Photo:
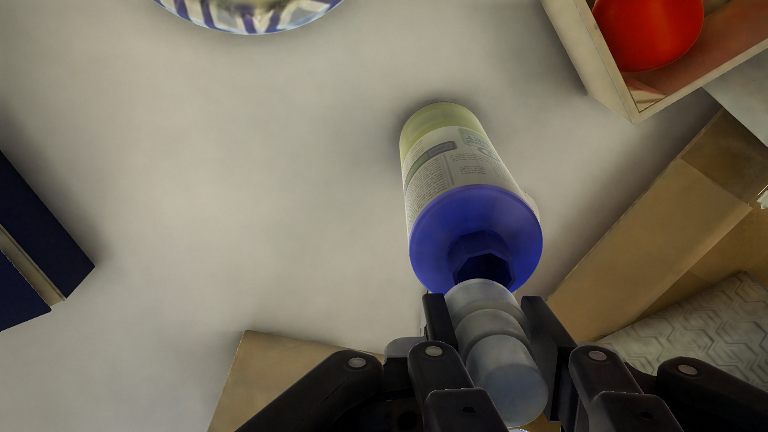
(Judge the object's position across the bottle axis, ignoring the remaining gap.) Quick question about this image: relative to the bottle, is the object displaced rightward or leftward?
It's displaced leftward.
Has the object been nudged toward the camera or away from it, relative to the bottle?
Away from it
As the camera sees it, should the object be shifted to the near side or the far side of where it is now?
the near side
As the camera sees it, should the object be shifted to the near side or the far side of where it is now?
the near side
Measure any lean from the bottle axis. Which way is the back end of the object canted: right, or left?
It's canted right.
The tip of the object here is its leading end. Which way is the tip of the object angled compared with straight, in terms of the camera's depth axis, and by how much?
Away from the camera, 14°
